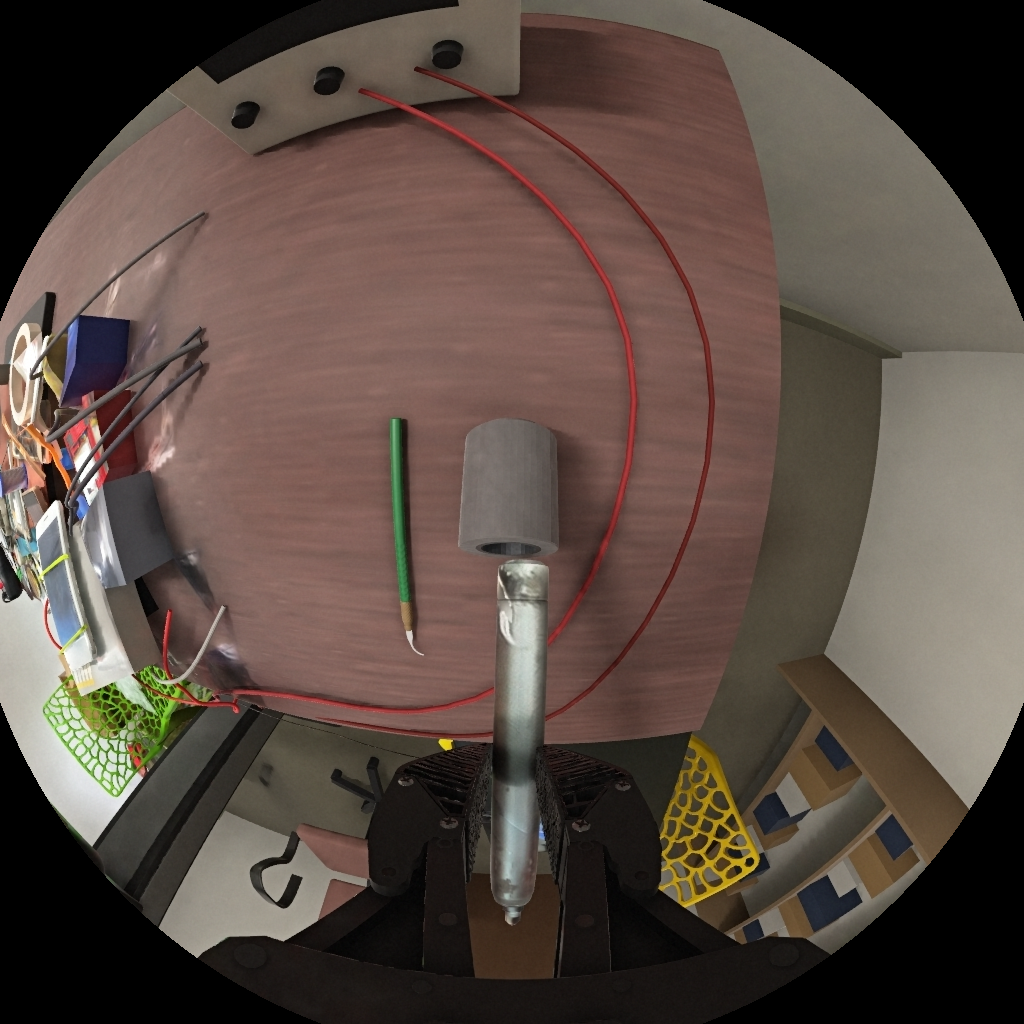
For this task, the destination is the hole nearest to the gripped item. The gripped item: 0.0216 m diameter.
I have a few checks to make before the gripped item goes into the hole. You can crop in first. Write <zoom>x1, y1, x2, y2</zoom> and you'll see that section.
<zoom>380, 490, 650, 760</zoom>
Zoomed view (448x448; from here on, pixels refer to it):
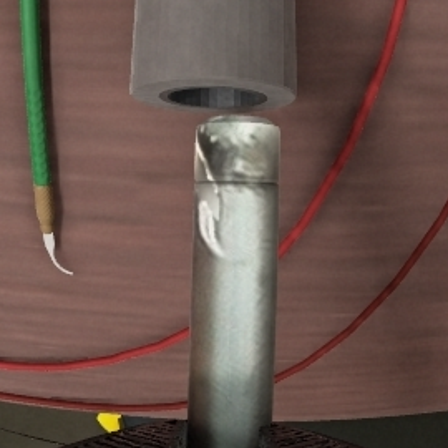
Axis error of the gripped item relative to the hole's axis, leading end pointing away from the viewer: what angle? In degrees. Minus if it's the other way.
-2.2
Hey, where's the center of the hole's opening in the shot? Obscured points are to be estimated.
(213, 98)
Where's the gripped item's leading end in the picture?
(238, 119)
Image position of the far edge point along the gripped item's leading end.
(237, 124)
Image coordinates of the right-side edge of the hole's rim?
(259, 99)
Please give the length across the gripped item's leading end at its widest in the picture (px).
75 px
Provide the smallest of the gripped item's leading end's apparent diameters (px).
10 px
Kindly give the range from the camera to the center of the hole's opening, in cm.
15.6 cm
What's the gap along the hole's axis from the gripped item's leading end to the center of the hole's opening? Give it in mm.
4.2 mm
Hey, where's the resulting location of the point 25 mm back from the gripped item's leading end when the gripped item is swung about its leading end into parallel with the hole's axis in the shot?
(236, 216)
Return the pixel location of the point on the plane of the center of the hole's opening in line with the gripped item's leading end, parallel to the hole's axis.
(238, 103)
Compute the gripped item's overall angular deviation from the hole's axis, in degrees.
2.2°
